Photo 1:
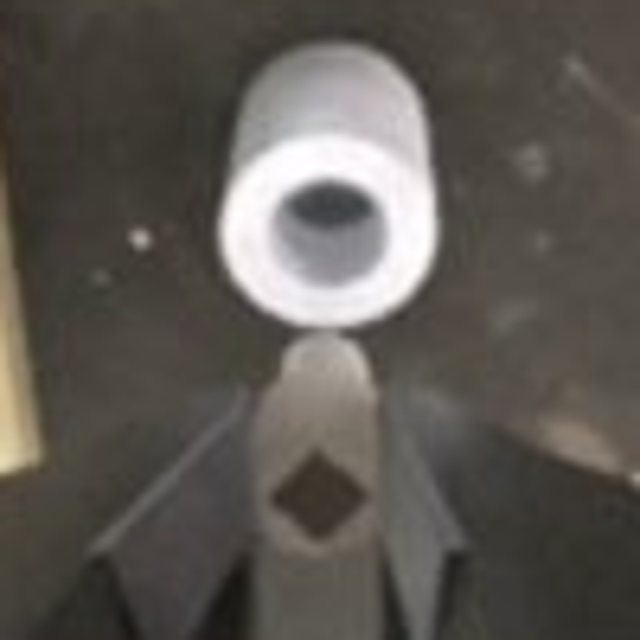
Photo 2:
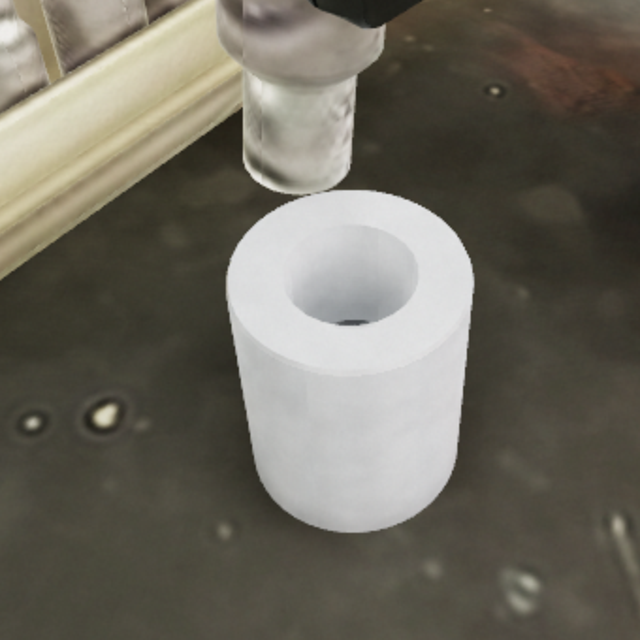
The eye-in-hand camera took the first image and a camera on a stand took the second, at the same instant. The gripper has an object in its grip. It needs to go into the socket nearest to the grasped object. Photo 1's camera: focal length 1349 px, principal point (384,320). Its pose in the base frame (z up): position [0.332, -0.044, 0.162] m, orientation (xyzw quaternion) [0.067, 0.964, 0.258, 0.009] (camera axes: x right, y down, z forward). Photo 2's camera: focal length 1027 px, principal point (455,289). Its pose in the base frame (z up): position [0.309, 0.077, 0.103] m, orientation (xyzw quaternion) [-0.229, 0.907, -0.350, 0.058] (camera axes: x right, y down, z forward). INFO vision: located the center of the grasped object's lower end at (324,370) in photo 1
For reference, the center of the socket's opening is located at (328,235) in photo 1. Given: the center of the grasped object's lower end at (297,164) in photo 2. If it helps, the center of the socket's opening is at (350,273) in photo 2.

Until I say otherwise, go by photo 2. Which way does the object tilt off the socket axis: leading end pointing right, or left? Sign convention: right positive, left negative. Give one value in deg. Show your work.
Leading end at (297,164)
10 mm back along its center line: (300,53)
If it were straight, that would be at (288,60)
The difference has a component of 12.0 px right
At about 13.83 px/mm, that's 12.0 / 13.83 = 0.9 mm
Its tail end leans asin(0.9 / 10) = 5° that way, so its leading end points left
Answer: -5

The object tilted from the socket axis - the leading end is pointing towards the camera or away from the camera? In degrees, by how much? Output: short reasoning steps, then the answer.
If it were straight, the object would be seen about 48° from end-on
It's seen about 54° from end-on
Its tail end leans 54 - 48 = 6° away from the camera, so its leading end points towards the camera
Answer: 6° towards

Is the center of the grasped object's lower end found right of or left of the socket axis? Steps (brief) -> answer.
Leading end at (297,164), socket at (350,273)
Gap along the axis ≈ 18.1 mm
Pushed straight in, it lands at (309,310)
Its miss has a component of 43.6 px left
Scale that way ≈ 10.63 px/mm
Offset = 43.6 / 10.63 = 4.1 mm
Answer: Left

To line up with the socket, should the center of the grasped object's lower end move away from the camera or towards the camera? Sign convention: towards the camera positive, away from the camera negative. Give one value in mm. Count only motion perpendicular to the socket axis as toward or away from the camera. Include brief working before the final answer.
Photo 2: leading end at (297,164), socket at (350,273)
Photo 1: leading end at (324,370), socket at (328,235)
Let g be the gap along the axis, d the offset away from photo 2's camera, and s the offset to the right in photo 2
s ≈ -4.1 mm
In photo 2 it looks 8.8 mm out along the axis: 0.67 g + 0.74 d + 0.02 s = 8.8
In photo 1 it looks 13.4 mm out along the axis: 0.44 g - 0.63 d - 0.64 s = 13.4
Solving: g = 18.1 mm, d = -4.4 mm
Answer: -4.4
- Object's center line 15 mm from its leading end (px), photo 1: (321,440)
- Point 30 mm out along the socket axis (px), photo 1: (321,383)
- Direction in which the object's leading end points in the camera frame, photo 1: [-0.02, -0.39, 0.92]
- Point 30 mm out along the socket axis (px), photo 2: (341,2)
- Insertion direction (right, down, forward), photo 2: [-0.05, 0.66, 0.75]
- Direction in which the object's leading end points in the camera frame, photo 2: [-0.13, 0.73, 0.67]
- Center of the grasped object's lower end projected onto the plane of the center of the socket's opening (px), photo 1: (328,283)

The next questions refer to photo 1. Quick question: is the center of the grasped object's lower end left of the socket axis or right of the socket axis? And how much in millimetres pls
0.2 mm right
